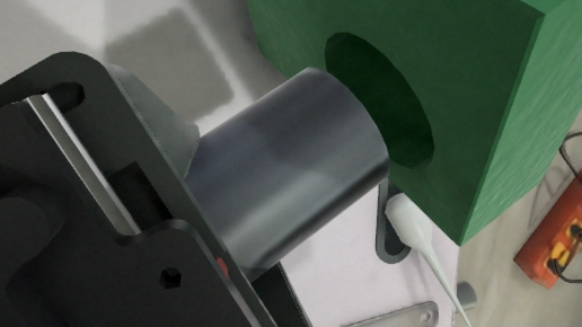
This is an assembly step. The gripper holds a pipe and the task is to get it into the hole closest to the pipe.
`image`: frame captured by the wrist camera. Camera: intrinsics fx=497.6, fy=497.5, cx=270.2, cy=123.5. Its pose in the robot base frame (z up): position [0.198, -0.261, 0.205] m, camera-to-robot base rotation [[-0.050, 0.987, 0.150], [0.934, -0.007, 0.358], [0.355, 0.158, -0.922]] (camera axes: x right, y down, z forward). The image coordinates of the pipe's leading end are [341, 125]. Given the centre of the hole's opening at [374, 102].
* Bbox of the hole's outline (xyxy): [324, 32, 434, 169]
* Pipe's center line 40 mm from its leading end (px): [233, 202]
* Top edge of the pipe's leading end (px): [302, 70]
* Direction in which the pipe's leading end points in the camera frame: [0.80, -0.54, 0.26]
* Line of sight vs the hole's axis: 66.1 degrees
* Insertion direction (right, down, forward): [0.81, -0.54, 0.22]
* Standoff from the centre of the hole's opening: 0.010 m
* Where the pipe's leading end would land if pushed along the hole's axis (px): [366, 108]
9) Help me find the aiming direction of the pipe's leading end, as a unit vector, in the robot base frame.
[-0.53, 0.85, -0.05]
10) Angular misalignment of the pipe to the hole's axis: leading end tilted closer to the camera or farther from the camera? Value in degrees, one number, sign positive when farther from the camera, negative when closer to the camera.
+2.5
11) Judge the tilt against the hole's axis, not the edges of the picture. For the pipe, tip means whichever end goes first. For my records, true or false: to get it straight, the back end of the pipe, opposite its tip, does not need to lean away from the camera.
False
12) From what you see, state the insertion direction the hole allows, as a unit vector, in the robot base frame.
[-0.54, 0.84, 0.00]
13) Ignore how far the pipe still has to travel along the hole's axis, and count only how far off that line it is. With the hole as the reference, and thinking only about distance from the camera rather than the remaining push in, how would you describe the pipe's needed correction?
Closer to the camera
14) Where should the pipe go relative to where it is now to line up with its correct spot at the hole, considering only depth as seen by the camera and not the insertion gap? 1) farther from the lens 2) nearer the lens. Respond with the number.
2
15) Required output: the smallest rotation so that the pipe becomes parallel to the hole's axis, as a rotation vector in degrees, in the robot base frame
[2, 1, 0]
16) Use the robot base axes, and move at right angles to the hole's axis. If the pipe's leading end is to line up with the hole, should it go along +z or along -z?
+z
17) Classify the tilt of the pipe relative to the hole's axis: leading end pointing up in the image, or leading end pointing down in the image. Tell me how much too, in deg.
Up, 0.8 degrees
